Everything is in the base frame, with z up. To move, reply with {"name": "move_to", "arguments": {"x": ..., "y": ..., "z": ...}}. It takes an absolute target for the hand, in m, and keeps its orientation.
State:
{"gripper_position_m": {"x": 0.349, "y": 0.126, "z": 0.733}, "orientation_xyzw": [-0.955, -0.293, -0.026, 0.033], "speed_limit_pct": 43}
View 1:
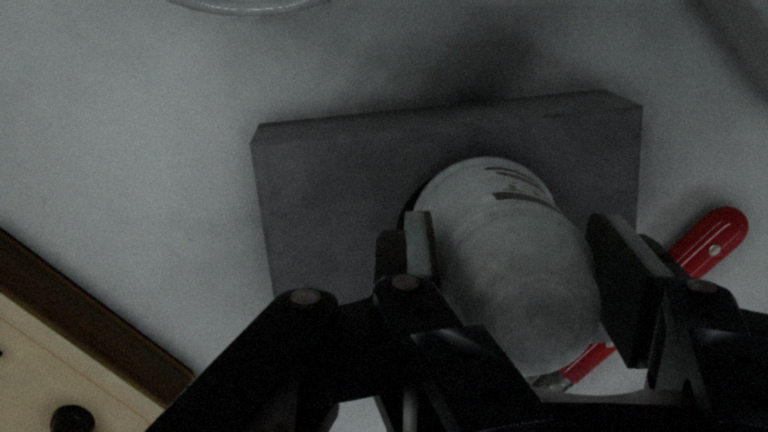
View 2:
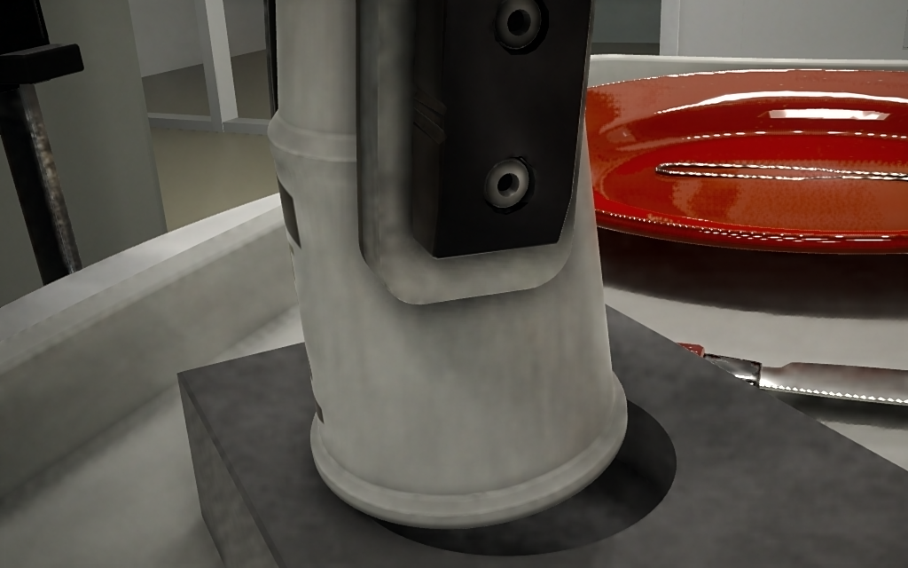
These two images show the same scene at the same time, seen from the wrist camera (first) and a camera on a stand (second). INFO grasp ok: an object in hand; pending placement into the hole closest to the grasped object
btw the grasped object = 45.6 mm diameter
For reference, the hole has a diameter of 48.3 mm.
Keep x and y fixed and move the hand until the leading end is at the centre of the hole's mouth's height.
{"name": "move_to", "arguments": {"x": 0.349, "y": 0.126, "z": 0.729}}
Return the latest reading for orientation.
[-0.955, -0.293, -0.026, 0.033]
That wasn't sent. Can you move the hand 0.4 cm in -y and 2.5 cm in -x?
{"name": "move_to", "arguments": {"x": 0.324, "y": 0.122, "z": 0.733}}
